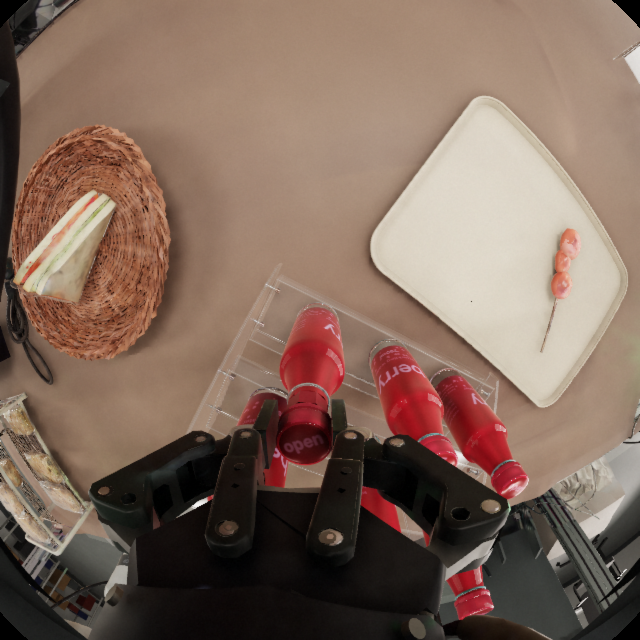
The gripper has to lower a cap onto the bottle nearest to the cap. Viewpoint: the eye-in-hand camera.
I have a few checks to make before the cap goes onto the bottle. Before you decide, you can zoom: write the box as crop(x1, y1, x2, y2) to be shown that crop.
crop(250, 360, 350, 460)
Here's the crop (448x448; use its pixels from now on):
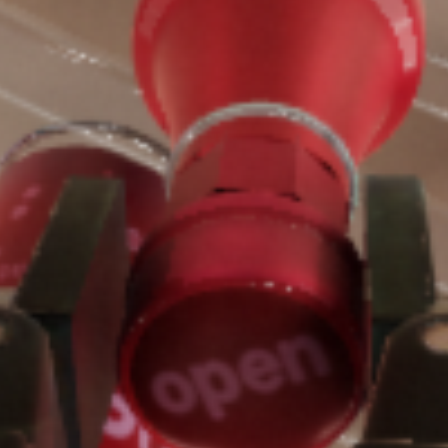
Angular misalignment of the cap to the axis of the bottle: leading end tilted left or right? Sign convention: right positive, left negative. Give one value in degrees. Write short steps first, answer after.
Leading end at (249, 298)
10 mm back along its center line: (245, 343)
If it were straight, that would be at (243, 349)
The difference has a component of 1.2 px right
At about 8.87 px/mm, that's 1.2 / 8.87 = 0.1 mm
Its back end leans asin(0.1 / 10) = 1° that way, so its leading end points left
Answer: -1
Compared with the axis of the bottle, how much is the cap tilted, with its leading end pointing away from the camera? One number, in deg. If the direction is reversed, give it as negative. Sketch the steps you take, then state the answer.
If it were straight, the cap would be seen about 36° from end-on
It's seen about 32° from end-on
Its back end leans 36 - 32 = 4° closer to the camera, so its leading end points farther from the camera
Answer: 4
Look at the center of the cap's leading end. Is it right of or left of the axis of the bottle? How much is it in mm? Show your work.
Leading end at (249, 298), bottle at (251, 266)
Gap along the axis ≈ 5.7 mm
Pushed straight on, it lands at (252, 271)
Its miss has a component of 1.3 px right
Scale that way ≈ 8.14 px/mm
Offset = 1.3 / 8.14 = 0.2 mm
Answer: Right, 0.2 mm
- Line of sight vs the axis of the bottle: 35°
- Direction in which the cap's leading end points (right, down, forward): [0.00, -0.20, 0.98]
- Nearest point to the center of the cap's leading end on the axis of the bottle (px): (248, 293)
